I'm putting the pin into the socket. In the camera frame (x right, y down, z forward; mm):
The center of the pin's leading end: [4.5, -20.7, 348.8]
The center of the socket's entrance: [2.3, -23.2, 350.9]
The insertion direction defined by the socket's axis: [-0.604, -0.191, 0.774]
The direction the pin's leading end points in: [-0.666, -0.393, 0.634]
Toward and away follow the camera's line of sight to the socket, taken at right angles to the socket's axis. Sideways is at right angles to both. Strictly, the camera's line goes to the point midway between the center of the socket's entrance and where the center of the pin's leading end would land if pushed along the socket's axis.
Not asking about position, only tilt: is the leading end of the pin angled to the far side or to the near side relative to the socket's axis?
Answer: Near side
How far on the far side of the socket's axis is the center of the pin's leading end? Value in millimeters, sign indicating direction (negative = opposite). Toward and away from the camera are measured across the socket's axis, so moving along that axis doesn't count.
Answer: 0.7
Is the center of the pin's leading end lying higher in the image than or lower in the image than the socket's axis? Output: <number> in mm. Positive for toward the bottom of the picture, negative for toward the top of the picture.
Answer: 1.8
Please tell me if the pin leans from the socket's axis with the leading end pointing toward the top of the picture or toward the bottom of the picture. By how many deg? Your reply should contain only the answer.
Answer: 11° up
